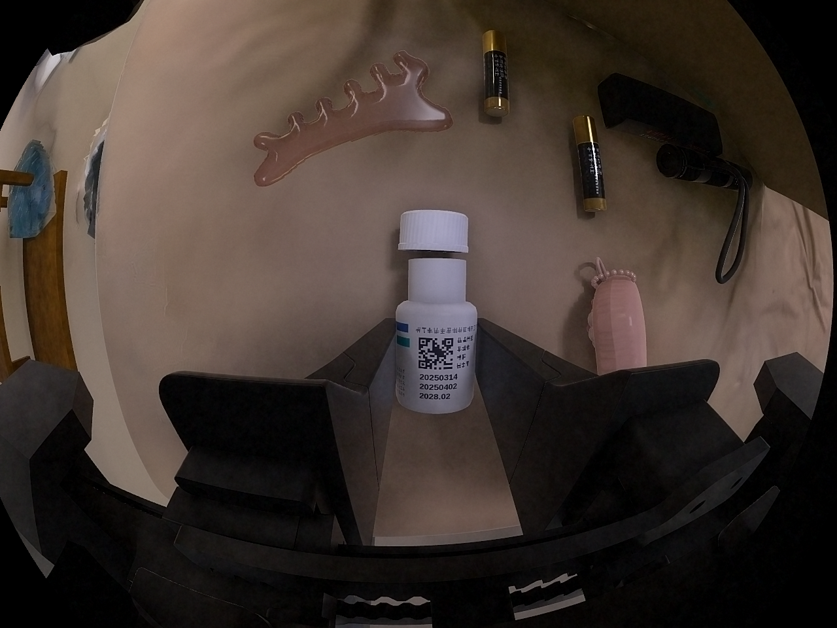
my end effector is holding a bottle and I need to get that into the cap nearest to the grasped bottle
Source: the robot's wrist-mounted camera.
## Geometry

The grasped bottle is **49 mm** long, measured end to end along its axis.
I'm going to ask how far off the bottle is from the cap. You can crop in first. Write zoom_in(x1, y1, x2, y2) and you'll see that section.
zoom_in(300, 190, 560, 450)
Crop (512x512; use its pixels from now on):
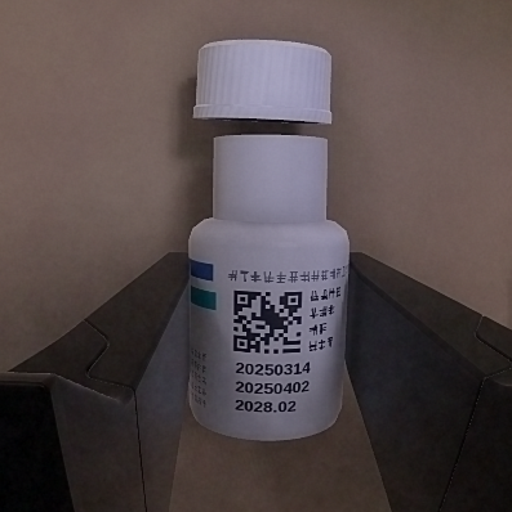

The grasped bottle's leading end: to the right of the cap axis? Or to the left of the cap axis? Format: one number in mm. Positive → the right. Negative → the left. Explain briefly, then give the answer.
Leading end at (270, 138), cap at (262, 120)
Gap along the axis ≈ 3.2 mm
Pushed straight in, it lands at (271, 119)
Its miss has a component of 9.0 px to the right
Scale that way ≈ 5.77 px/mm
Offset = 9.0 / 5.77 = 1.6 mm
Answer: 1.6

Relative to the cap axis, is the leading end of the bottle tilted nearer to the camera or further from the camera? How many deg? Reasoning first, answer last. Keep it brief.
If it were straight, the bottle would be seen about 90° from end-on
It's seen about 86° from end-on
Its tail end leans 90 - 86 = 4° nearer to the camera, so its leading end points further from the camera
Answer: Further, 4°

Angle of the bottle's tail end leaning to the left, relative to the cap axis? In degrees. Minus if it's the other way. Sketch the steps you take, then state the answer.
Leading end at (270, 138)
30 mm back along its center line: (267, 315)
If it were straight, that would be at (262, 311)
The difference has a component of 5.4 px to the right
At about 5.78 px/mm, that's 5.4 / 5.78 = 0.9 mm
Its tail end leans asin(0.9 / 30) = 2° that way, so its leading end points to the left
Answer: -2

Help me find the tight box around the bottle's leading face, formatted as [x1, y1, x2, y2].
[213, 134, 327, 142]

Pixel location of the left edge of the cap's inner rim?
(203, 118)

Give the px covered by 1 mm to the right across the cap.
5.6

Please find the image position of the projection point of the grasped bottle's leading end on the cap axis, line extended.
(261, 138)
